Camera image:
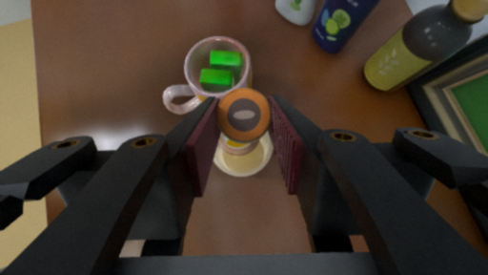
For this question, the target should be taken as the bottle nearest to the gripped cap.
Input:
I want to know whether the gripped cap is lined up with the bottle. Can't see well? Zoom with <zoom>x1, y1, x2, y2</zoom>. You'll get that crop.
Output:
<zoom>190, 90, 290, 190</zoom>
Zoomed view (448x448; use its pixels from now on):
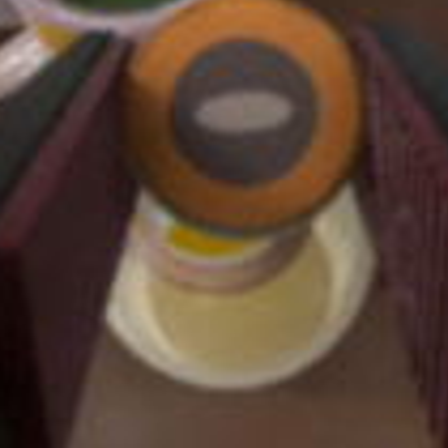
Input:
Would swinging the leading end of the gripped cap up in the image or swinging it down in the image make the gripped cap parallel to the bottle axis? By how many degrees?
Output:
7 degrees down
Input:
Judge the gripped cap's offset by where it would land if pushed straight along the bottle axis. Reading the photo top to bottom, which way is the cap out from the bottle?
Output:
Toward the top
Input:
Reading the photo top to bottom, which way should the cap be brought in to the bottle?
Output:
Toward the bottom
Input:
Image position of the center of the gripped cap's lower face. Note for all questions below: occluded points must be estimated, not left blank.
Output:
(244, 129)
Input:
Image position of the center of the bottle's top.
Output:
(217, 190)
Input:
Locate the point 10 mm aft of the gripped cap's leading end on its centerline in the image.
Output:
(243, 117)
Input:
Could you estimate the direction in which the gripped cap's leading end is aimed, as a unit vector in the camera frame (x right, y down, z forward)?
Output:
[0.01, 0.06, 1.00]
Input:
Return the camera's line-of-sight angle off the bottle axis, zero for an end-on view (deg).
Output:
13
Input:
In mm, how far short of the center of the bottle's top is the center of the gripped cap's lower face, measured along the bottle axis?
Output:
Can't tell exactly from nearly end-on: probably 21 to 36 mm. A look from the side would help.
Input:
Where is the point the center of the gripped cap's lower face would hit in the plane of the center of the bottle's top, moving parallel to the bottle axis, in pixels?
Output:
(247, 171)
